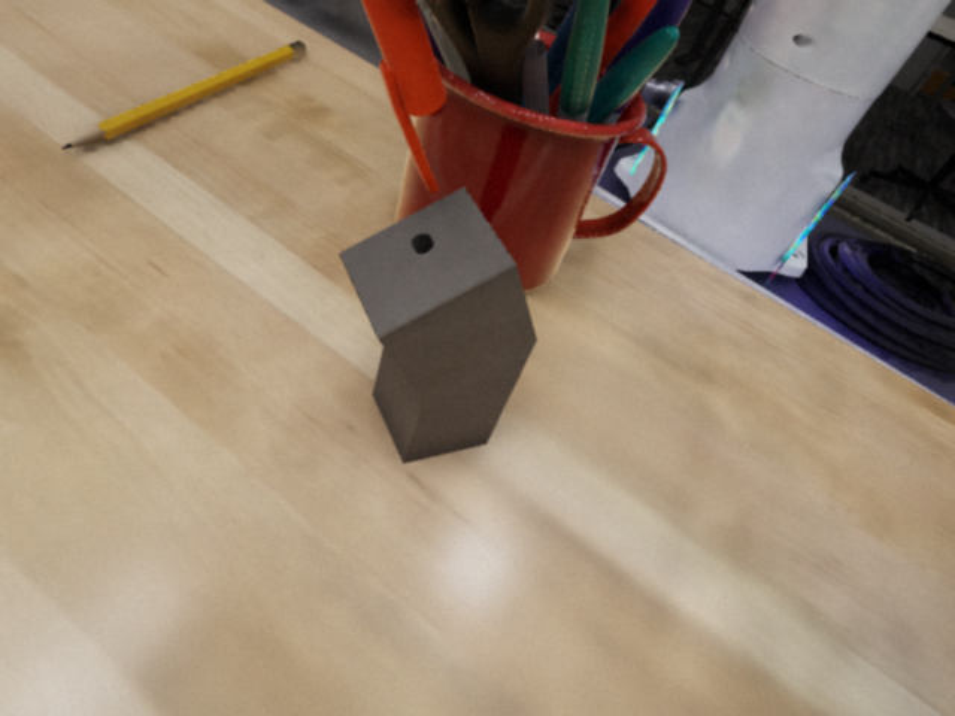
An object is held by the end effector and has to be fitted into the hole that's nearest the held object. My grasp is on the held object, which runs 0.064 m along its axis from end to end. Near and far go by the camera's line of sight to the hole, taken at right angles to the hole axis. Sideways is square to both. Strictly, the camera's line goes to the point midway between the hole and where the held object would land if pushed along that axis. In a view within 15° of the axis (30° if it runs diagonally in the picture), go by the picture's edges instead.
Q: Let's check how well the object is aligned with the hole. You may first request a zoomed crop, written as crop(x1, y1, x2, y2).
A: crop(310, 30, 550, 270)
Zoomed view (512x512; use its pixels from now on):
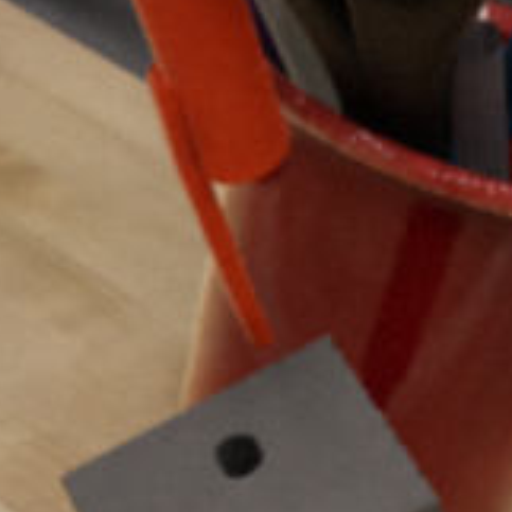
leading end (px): (263, 343)
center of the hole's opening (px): (239, 455)
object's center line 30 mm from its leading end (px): (169, 112)
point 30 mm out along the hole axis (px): (144, 255)
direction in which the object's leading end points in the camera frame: [0.22, 0.47, 0.86]
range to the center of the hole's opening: 14.8 cm
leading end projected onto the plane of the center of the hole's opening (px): (279, 382)
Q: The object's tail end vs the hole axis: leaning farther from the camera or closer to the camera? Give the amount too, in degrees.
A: farther, 1.1°
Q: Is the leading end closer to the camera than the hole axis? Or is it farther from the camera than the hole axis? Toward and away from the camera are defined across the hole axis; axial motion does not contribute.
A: farther
